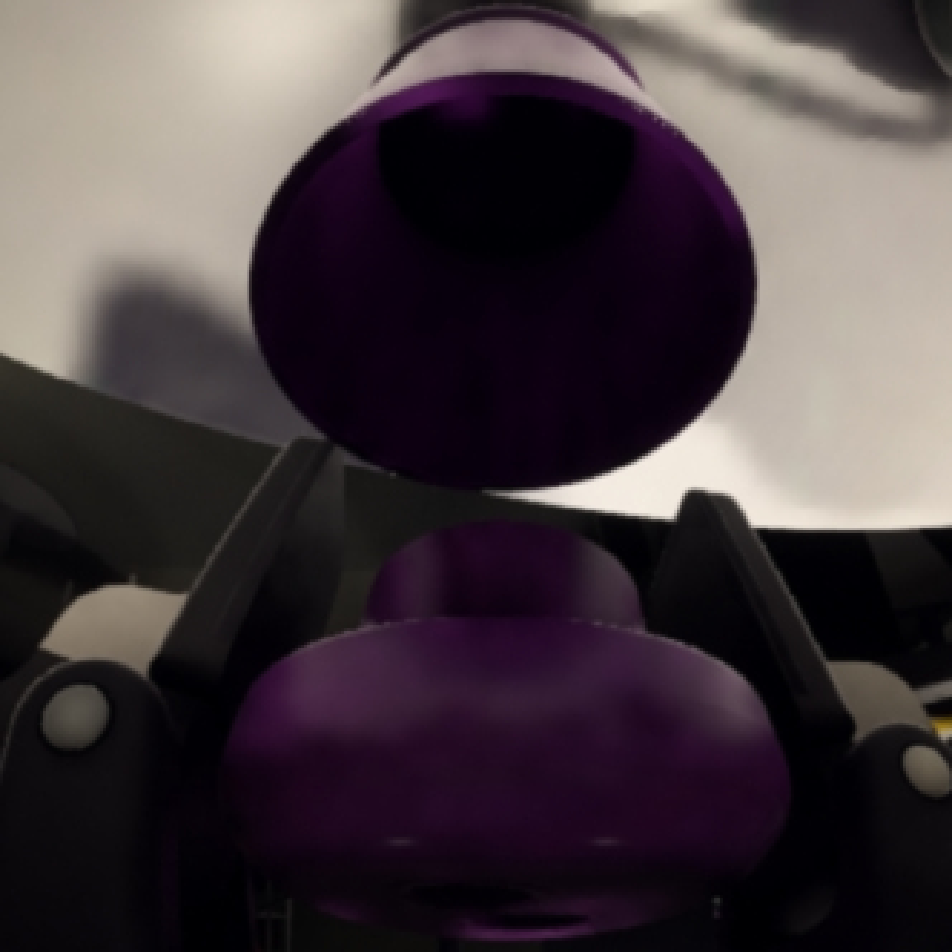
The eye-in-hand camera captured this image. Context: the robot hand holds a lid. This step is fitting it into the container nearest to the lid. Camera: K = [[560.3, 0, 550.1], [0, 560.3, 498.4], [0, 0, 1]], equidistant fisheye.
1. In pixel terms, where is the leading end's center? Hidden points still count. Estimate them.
(503, 624)
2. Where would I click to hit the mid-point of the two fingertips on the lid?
(505, 525)
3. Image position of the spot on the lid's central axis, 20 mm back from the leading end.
(503, 802)
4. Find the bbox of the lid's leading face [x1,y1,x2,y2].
[367, 521, 639, 696]
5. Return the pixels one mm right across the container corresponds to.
12.3
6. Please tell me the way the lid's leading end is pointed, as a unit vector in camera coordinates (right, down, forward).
[-0.05, -0.61, 0.79]
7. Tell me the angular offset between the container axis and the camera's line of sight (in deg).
36.6
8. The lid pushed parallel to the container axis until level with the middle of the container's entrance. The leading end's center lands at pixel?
(501, 523)
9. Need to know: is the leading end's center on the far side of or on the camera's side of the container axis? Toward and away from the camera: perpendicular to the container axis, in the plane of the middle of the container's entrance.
far side
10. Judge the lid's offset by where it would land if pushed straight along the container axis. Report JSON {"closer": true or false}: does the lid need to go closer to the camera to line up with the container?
{"closer": true}
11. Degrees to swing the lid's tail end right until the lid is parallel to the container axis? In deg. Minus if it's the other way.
1.3
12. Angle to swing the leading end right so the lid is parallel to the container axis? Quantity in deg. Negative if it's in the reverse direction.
-1.3
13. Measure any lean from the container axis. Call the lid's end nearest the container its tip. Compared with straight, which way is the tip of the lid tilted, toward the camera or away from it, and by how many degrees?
Away from the camera, 15.4°
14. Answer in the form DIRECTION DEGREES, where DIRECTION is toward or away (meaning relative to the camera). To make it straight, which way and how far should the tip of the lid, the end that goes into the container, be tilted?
toward 15.4
